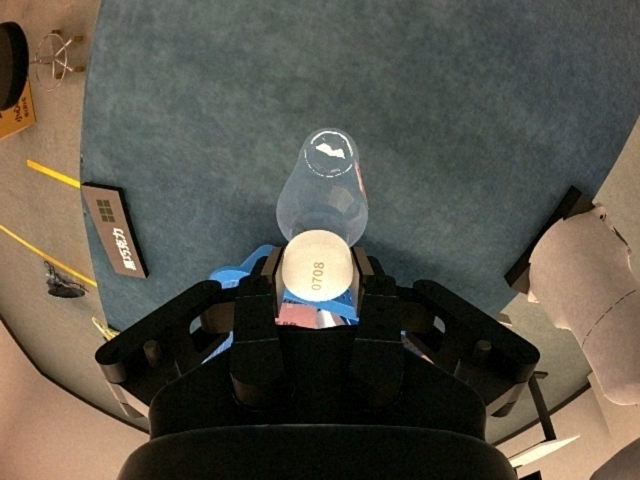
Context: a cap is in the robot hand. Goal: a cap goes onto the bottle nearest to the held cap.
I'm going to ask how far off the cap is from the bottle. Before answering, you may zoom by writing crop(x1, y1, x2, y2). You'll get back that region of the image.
crop(260, 180, 370, 290)
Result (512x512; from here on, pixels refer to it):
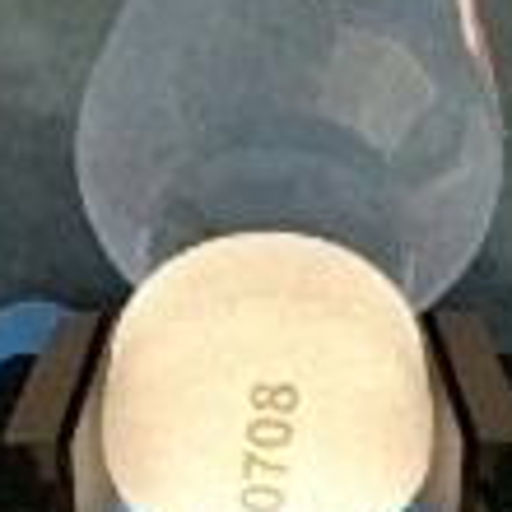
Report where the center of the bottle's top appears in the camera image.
(269, 307)
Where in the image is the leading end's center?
(267, 360)
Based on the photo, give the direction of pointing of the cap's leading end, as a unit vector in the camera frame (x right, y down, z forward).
[-0.01, -0.53, 0.85]
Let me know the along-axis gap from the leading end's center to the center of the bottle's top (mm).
4.2 mm
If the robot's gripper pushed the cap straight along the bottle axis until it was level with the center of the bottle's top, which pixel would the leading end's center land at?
(270, 339)
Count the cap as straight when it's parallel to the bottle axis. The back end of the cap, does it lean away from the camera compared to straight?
No
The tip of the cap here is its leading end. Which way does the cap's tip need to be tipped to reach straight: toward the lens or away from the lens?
Toward the lens, by 2.6°.
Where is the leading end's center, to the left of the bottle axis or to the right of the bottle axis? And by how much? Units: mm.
right, 0.5 mm
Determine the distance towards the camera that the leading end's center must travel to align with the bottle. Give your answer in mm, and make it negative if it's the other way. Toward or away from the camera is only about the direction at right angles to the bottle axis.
4.6
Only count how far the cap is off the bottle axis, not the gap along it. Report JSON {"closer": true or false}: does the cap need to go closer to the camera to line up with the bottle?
{"closer": true}
